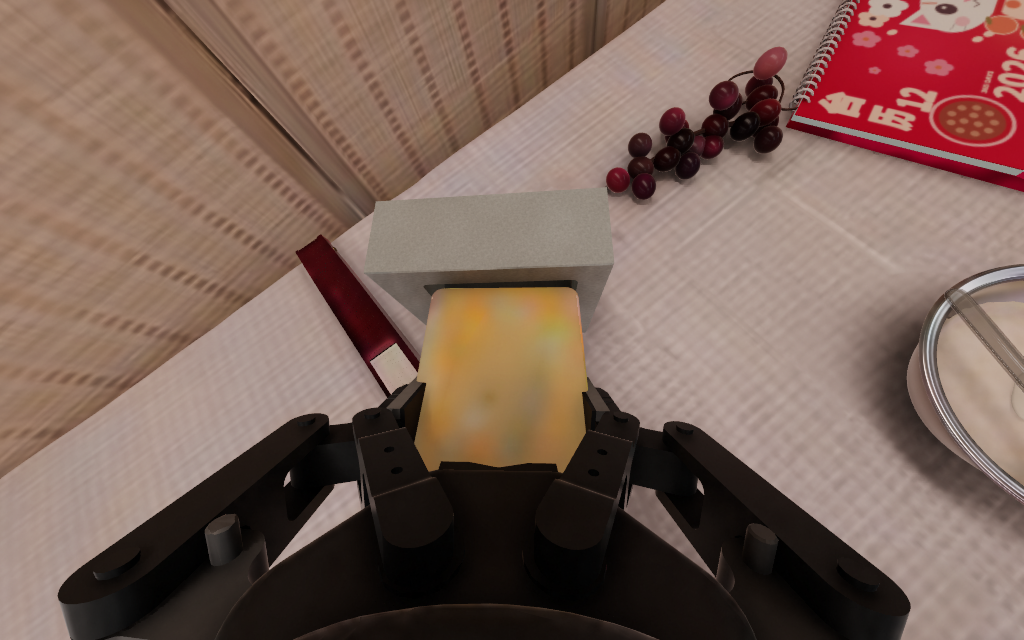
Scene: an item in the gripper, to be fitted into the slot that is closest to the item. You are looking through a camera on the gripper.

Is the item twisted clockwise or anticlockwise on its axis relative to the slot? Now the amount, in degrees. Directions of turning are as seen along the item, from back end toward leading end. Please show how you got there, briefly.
Across its leading end, its midline runs from (439, 303) to (574, 302)
Matched to the slot, that would run from (440, 305) to (574, 300)
So it's rolled about 3° clockwise
=> 3° clockwise
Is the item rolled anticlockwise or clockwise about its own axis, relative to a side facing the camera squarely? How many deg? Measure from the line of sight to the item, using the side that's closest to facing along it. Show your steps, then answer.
Across its leading end, its midline runs from (439, 303) to (574, 302)
Square to the camera, that would run from (438, 300) to (573, 305)
So it's rolled about 5° anticlockwise
=> 5° anticlockwise
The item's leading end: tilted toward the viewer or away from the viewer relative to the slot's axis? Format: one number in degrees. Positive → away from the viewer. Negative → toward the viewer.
12
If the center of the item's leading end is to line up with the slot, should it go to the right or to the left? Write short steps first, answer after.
Leading end at (506, 302), slot at (502, 296)
Gap along the axis ≈ 3.6 mm
Pushed straight in, it lands at (506, 296)
Its miss has a component of 3.6 px to the right
Scale that way ≈ 1.84 px/mm
Offset = 3.6 / 1.84 = 2.0 mm
=> Left
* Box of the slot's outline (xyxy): [421, 279, 578, 309]
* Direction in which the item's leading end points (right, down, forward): [0.02, -0.86, 0.51]
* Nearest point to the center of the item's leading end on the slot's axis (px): (502, 302)
